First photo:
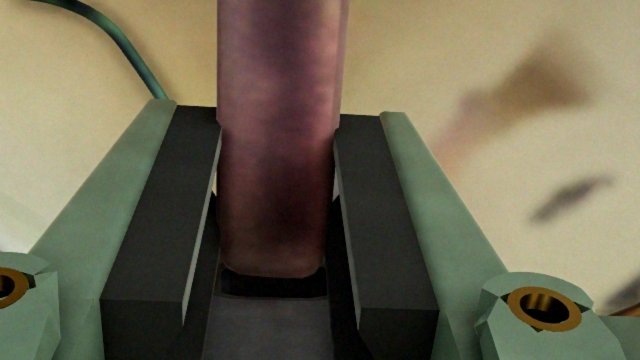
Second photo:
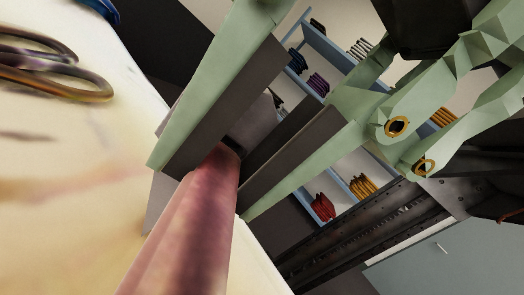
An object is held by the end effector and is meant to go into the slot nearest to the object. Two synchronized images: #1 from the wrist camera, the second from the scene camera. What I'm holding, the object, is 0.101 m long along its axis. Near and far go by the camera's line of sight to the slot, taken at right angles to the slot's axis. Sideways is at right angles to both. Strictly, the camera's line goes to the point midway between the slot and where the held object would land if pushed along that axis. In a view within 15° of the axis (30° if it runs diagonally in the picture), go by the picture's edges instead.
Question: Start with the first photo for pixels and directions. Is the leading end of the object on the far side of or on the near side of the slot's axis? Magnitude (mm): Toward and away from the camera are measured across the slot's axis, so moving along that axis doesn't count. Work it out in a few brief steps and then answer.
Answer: The first photo: leading end at [275, 270], slot at [276, 280]
The second photo: leading end at [222, 150], slot at [225, 145]
Let g be the gap along the axis, d the offset away from the first photo's camera, and s the offset to the right in the first photo
s ≈ -0.3 mm
In the first photo it looks 1.7 mm out along the axis: 0.82 g + 0.57 d = 1.7
In the second photo it looks 2.3 mm out along the axis: 0.47 g + 0.81 d - 0.34 s = 2.3
Solving: g = 0.3 mm, d = 2.5 mm
Answer: Far side, 2.5 mm

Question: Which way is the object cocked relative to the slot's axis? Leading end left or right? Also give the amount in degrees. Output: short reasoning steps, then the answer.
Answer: Leading end at [275, 270]
30 mm back along its center line: [281, 102]
If it were straight, that would be at [281, 102]
The difference has a component of 0.3 px left
At about 6.68 px/mm, that's 0.3 / 6.68 = 0.0 mm
Its rear end leans asin(0.0 / 30) = 0° that way
Answer: 0°

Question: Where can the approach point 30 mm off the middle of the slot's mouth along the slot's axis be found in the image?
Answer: [283, 110]

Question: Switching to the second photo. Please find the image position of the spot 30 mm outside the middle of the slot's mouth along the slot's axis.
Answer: [212, 188]

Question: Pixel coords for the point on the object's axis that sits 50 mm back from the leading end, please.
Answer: [186, 262]

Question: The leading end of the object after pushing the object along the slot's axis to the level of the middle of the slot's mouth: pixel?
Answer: [222, 149]

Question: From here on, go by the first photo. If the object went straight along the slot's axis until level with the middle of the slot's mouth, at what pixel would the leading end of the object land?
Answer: [275, 271]

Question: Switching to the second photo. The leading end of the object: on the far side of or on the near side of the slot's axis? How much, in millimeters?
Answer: Far side, 2.5 mm

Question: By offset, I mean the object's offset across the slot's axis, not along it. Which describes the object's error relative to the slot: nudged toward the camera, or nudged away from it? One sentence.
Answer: It's nudged away from the camera.
